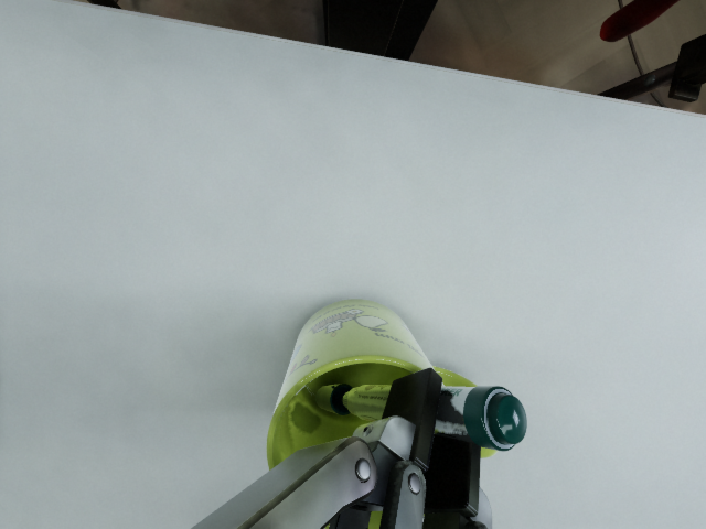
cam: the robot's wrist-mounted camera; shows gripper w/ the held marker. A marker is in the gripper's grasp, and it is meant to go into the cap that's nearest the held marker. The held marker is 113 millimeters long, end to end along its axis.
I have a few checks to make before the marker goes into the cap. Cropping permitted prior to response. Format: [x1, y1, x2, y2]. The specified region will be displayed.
[290, 320, 410, 440]
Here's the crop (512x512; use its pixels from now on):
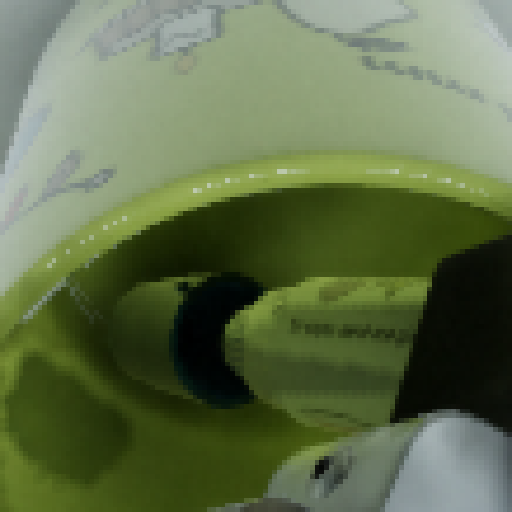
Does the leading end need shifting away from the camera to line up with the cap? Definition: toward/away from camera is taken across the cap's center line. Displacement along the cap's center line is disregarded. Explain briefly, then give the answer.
Leading end at (226, 339), cap at (228, 339)
Gap along the axis ≈ 5.6 mm
Pushed straight in, it lands at (210, 338)
Its miss has a component of 18.5 px toward the camera
Scale that way ≈ 6.54 px/mm
Offset = 18.5 / 6.54 = 2.8 mm
Answer: yes
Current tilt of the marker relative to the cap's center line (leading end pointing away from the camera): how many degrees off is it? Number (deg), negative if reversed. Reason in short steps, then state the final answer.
Leading end at (226, 339)
30 mm back along its center line: (346, 353)
If it were straight, that would be at (328, 350)
The difference has a component of 18.5 px away from the camera
At about 7.43 px/mm, that's 18.5 / 7.43 = 2.5 mm
Its back end leans asin(2.5 / 30) = 5° that way, so its leading end points toward the camera
Answer: -5
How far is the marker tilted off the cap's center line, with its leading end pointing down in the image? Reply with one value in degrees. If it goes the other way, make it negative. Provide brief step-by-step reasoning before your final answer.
Leading end at (226, 339)
30 mm back along its center line: (346, 353)
If it were straight, that would be at (328, 350)
The difference has a component of 1.3 px down in the image
At about 9.0 px/mm, that's 1.3 / 9.0 = 0.1 mm
Its back end leans asin(0.1 / 30) = 0° that way
Answer: 0
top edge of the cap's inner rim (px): (234, 282)
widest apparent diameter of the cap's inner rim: 116 px
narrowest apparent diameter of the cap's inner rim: 98 px
